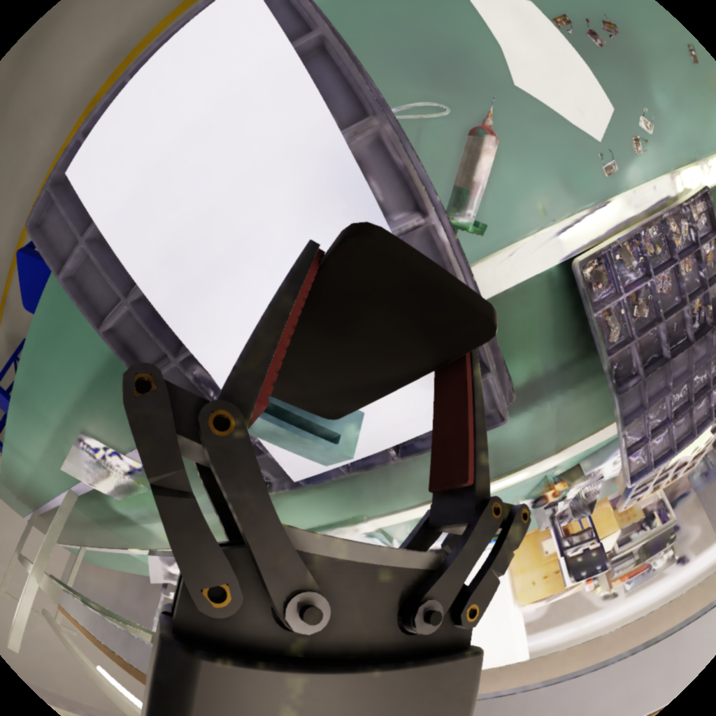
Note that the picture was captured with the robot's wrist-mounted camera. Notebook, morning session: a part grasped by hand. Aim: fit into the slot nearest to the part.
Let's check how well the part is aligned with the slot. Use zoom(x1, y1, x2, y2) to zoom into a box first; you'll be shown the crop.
zoom(120, 150, 490, 520)
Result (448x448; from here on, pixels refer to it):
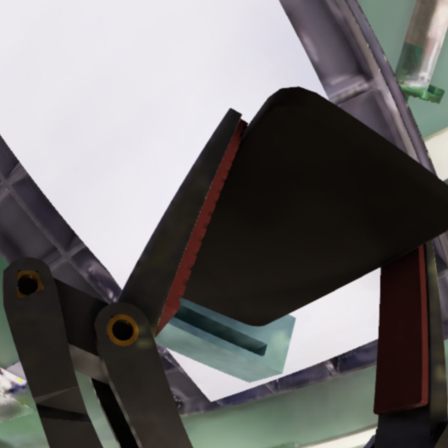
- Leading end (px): x=206, y=301
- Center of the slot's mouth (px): x=216, y=328
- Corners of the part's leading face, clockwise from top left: x=160, y=274, x=254, y=314, x=251, y=327, x=155, y=287
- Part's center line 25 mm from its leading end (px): x=221, y=289
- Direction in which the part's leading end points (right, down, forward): [-0.50, 0.38, 0.78]
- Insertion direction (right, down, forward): [-0.50, 0.40, 0.76]
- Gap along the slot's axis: 18 mm
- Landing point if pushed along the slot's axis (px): x=197, y=310
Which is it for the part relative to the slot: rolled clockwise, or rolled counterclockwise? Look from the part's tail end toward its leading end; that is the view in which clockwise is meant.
Counterclockwise
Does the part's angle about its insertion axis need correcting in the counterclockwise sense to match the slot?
No.
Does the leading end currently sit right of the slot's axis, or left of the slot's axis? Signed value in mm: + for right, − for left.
-14
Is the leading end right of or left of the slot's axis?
Left
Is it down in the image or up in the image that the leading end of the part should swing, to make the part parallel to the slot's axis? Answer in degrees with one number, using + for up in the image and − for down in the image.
-1
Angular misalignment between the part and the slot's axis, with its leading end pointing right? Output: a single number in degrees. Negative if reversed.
0
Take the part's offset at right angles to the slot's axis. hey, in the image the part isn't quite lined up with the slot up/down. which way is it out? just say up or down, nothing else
up
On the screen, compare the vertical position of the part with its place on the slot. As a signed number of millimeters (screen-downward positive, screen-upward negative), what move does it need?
+10 mm
